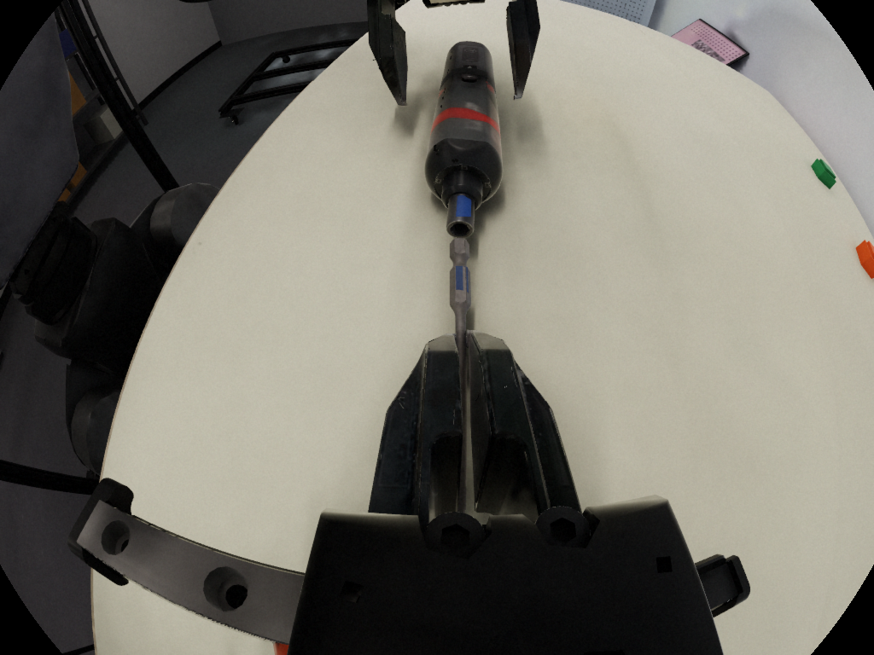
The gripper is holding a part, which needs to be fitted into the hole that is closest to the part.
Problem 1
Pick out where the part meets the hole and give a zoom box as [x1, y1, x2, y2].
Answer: [380, 180, 530, 330]
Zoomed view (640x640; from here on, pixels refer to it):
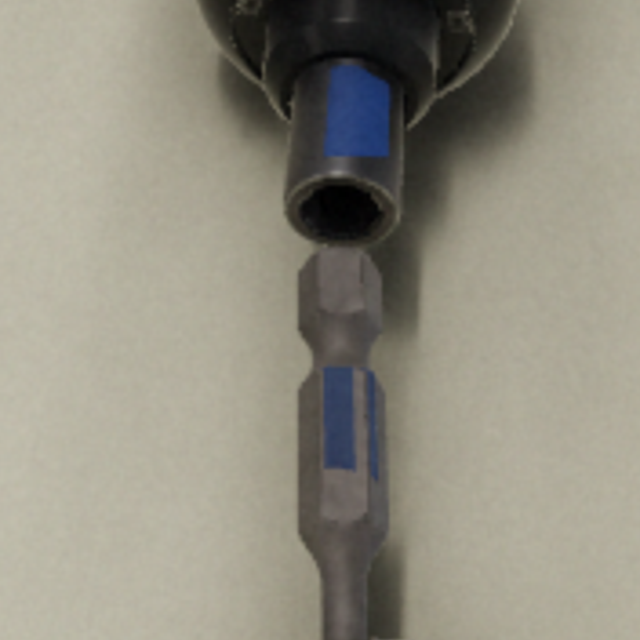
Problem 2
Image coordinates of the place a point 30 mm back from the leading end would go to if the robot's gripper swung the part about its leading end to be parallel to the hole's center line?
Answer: (317, 579)
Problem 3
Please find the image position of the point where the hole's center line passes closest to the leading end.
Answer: (338, 268)
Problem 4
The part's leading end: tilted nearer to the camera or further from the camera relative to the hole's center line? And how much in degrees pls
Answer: nearer, 3 degrees
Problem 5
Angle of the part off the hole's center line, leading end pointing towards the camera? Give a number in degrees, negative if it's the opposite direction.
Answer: +3
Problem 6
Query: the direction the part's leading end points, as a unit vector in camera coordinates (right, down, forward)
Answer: [0.02, -0.93, 0.37]
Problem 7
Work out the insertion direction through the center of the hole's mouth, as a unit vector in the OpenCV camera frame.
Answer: [0.09, -0.91, 0.42]
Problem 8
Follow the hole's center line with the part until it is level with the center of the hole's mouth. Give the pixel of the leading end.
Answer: (342, 208)
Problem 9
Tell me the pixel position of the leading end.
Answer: (338, 263)
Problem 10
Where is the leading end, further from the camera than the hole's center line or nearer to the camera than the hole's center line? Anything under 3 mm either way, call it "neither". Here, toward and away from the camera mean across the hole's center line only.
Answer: neither
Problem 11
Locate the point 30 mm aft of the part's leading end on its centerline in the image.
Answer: (344, 589)
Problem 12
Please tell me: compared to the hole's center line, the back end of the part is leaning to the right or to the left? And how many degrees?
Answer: right, 4 degrees
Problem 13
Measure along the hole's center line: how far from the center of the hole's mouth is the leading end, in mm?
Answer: 6.3 mm
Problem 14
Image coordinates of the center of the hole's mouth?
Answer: (341, 213)
